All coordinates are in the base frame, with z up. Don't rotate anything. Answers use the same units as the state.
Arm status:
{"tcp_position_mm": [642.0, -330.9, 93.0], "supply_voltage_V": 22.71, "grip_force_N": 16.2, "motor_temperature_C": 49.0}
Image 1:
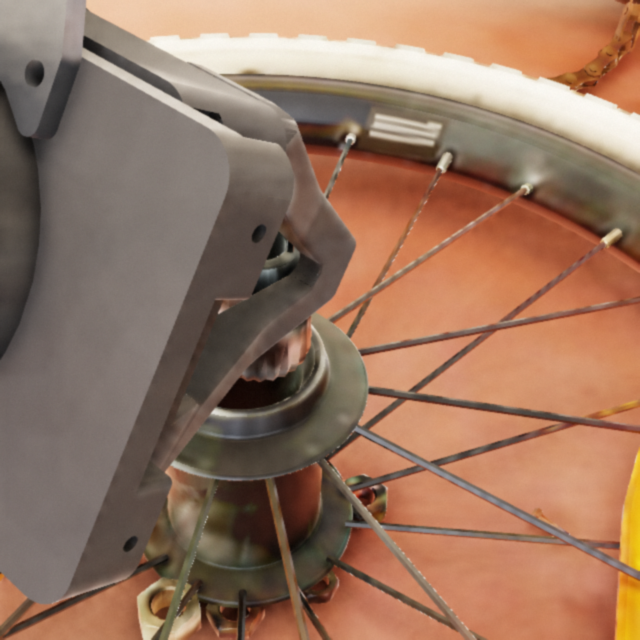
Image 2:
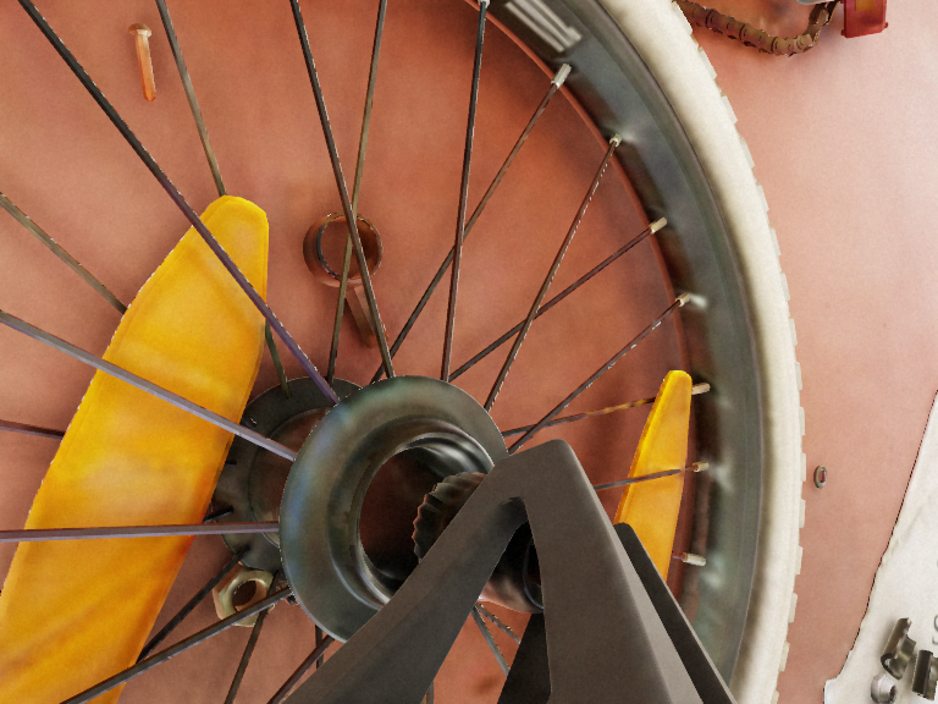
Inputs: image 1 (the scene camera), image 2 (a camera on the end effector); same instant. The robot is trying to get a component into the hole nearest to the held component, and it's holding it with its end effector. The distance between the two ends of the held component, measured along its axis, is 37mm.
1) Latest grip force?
16.2 N
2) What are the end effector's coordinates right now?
[642.0, -330.9, 93.0]
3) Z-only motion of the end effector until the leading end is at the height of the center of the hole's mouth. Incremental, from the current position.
[0.0, 0.0, -2.9]
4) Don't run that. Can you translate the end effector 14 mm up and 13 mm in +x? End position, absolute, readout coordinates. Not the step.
[655.0, -330.9, 107.0]
